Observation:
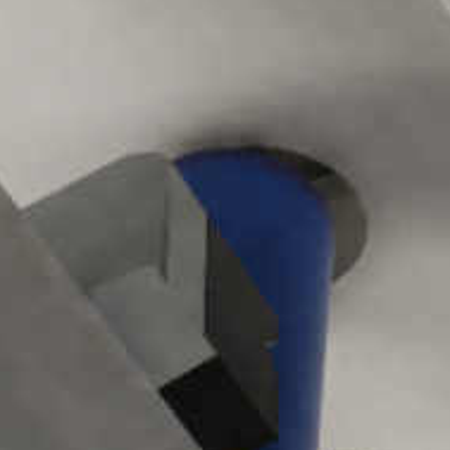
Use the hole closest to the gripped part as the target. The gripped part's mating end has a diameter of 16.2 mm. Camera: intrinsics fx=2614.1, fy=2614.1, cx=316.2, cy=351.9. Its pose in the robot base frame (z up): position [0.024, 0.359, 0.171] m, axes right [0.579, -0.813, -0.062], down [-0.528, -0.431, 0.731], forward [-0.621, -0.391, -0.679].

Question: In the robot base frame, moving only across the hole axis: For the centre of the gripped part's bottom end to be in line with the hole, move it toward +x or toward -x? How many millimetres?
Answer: -x, 1 mm

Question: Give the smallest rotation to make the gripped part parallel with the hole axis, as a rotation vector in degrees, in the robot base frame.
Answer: [4, -6, 0]

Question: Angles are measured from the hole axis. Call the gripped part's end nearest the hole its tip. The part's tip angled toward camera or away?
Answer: away

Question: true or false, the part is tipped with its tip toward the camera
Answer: false

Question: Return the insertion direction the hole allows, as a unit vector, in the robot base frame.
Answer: [0.00, 0.00, -1.00]

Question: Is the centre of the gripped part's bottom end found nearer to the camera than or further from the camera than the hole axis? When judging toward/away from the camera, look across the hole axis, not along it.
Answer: Nearer

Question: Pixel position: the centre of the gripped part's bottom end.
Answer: (232, 228)

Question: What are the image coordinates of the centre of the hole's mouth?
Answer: (261, 225)

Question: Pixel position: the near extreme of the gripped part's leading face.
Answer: (241, 144)

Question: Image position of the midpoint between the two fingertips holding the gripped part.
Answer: (227, 404)

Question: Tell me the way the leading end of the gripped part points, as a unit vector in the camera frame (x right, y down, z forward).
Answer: [0.05, -0.64, 0.77]

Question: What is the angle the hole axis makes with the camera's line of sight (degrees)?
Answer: 44.6°

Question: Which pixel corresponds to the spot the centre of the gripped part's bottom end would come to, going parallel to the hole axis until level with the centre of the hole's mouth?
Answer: (235, 202)

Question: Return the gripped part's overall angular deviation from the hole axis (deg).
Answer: 7.3°
